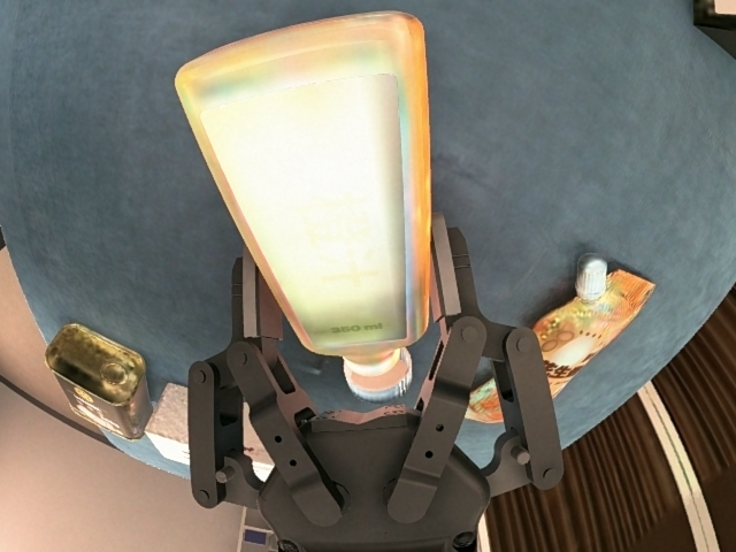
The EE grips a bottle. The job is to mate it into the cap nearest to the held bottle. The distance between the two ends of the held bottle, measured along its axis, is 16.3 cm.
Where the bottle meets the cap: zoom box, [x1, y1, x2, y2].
[190, 50, 540, 400]
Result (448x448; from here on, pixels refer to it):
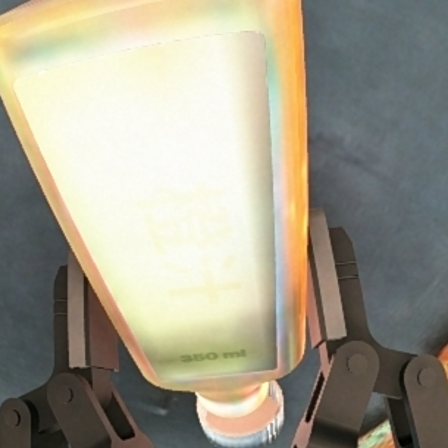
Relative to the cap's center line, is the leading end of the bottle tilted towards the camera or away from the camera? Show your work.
If it were straight, the bottle would be seen about 40° from end-on
It's seen about 28° from end-on
Its back end leans 40 - 28 = 12° towards the camera, so its leading end points away from the camera
Answer: away
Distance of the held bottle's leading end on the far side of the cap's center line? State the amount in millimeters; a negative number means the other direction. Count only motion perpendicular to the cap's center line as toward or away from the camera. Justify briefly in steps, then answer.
Leading end at [232, 384], cap at [239, 400]
Gap along the axis ≈ 7.4 mm
Pushed straight in, it lands at [234, 394]
Its miss has a component of 6.2 px away from the camera
Scale that way ≈ 1.66 px/mm
Offset = 6.2 / 1.66 = 3.7 mm
Answer: +3.7
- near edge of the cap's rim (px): [245, 432]
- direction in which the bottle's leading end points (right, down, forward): [0.13, 0.65, 0.75]
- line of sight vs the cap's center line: 38°
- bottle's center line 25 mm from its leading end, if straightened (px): [224, 347]
